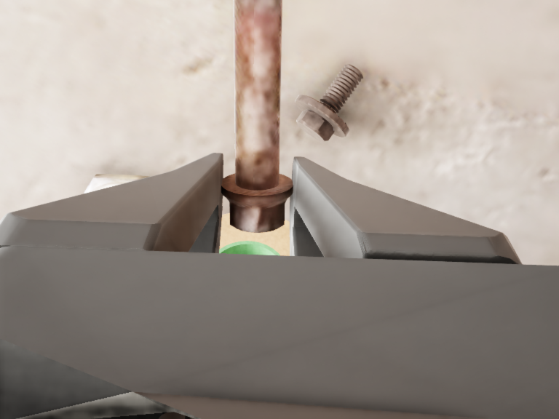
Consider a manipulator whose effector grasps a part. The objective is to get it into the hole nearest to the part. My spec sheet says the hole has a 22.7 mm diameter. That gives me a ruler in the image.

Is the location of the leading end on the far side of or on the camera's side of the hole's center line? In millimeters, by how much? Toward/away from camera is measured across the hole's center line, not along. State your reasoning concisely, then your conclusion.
Leading end at x=257, y=222, hole at x=246, y=276
Gap along the axis ≈ 35.8 mm
Pushed straight in, it lands at x=257, y=293
Its miss has a component of 17.1 px towards the camera
Scale that way ≈ 3.01 px/mm
Offset = 17.1 / 3.01 = 5.7 mm
So: Camera's side, 5.7 mm

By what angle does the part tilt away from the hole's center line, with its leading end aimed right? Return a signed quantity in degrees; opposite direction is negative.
-1

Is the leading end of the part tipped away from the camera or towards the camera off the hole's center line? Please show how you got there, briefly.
If it were straight, the part would be seen about 35° from end-on
It's seen about 66° from end-on
Its rear end leans 66 - 35 = 31° away from the camera, so its leading end points towards the camera
So: Towards
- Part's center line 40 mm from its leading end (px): x=257, y=52
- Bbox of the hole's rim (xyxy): [207, 244, 284, 311]
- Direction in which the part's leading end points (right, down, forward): [-0.02, 0.92, 0.38]
